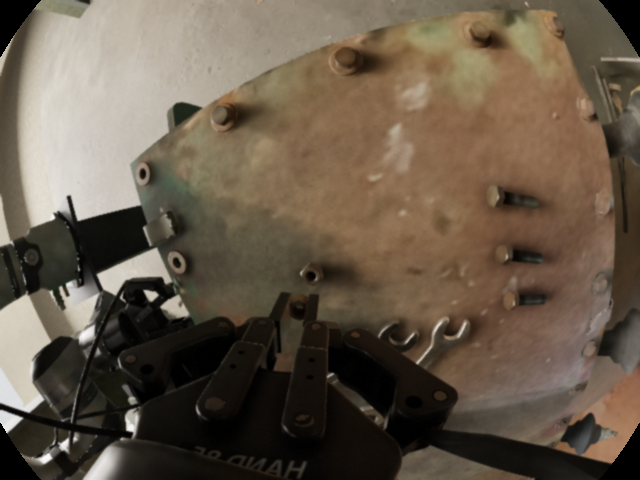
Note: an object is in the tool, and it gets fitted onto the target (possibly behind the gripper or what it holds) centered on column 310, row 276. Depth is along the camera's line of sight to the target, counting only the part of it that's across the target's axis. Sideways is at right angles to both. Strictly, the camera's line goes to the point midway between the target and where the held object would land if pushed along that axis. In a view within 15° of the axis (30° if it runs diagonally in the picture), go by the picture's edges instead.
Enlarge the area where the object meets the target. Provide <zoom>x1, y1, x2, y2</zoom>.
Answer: <zoom>270, 230, 370, 330</zoom>
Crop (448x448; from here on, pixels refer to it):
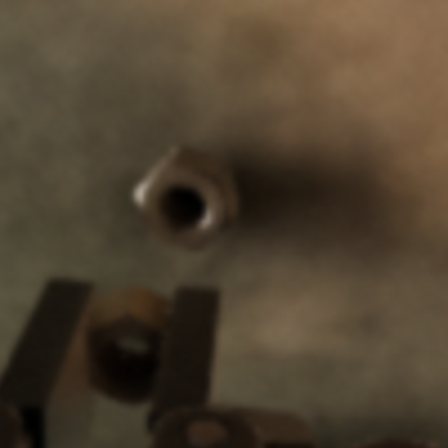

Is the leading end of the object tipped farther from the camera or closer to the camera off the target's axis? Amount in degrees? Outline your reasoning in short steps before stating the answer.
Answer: If it were straight, the object would be seen about 33° from end-on
It's seen about 36° from end-on
Its back end leans 36 - 33 = 3° farther from the camera, so its leading end points closer to the camera
=> closer, 3°

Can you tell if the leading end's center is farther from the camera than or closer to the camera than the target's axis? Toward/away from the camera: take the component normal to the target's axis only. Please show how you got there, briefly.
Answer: Leading end at (136, 328), target at (182, 208)
Gap along the axis ≈ 26.0 mm
Pushed straight on, it lands at (175, 252)
Its miss has a component of 42.1 px farther from the camera
Scale that way ≈ 5.4 px/mm
Offset = 42.1 / 5.4 = 7.8 mm
=> farther
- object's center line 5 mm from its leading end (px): (132, 348)
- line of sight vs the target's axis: 26°
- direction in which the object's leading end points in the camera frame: [0.06, -0.35, 0.93]
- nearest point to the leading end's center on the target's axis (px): (144, 280)
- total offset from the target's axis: 8.1 mm
